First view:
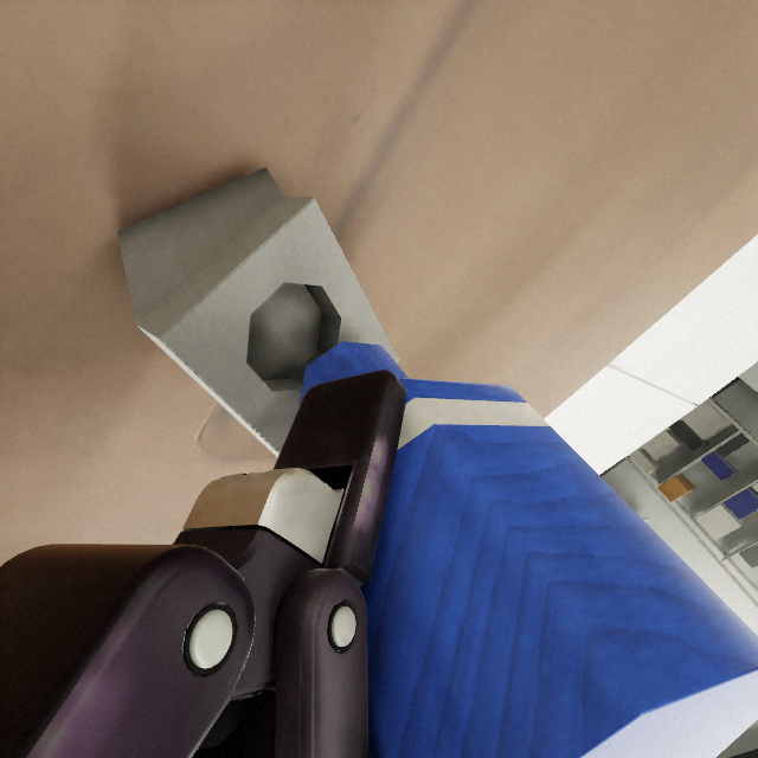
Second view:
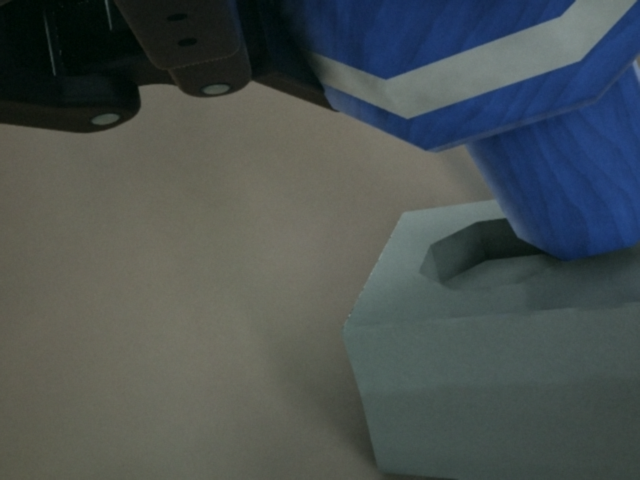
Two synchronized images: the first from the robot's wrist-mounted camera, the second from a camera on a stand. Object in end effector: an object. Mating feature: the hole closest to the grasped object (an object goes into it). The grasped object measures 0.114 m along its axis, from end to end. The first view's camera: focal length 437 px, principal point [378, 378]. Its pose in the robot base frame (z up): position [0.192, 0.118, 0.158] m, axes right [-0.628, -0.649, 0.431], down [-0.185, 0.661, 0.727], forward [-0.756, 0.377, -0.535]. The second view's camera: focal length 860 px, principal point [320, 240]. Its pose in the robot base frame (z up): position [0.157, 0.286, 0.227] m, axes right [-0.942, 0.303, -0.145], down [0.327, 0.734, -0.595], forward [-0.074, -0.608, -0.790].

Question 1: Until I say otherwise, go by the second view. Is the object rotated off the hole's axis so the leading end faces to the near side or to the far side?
far side

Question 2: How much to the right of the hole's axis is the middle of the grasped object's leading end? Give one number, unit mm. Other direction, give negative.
22.9

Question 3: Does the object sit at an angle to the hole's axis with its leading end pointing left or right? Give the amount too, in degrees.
11° right

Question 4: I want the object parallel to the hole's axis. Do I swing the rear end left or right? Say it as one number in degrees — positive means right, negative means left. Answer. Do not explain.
11

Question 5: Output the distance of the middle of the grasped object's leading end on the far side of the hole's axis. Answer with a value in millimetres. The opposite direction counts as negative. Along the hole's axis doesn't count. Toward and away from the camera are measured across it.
-2.2

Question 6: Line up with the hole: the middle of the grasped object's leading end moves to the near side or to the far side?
far side

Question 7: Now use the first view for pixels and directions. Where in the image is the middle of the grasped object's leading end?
[350, 387]

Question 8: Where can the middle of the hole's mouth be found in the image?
[297, 338]

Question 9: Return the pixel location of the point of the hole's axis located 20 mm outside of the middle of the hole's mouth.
[337, 354]

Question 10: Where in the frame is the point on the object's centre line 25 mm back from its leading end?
[374, 429]

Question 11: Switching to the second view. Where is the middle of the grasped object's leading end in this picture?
[591, 194]

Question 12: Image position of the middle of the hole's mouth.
[496, 250]

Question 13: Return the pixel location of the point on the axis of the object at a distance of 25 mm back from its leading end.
[555, 115]

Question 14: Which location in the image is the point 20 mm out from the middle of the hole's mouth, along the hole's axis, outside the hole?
[478, 171]

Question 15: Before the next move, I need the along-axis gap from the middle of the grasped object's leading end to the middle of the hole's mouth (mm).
9.9

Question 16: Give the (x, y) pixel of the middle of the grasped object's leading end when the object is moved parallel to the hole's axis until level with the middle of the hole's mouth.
[599, 234]

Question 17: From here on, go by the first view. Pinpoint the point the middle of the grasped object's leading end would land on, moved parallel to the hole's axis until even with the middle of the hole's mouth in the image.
[332, 379]

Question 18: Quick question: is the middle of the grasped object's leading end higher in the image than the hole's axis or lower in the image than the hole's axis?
lower

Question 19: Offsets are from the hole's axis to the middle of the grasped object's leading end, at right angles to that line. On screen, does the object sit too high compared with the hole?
No
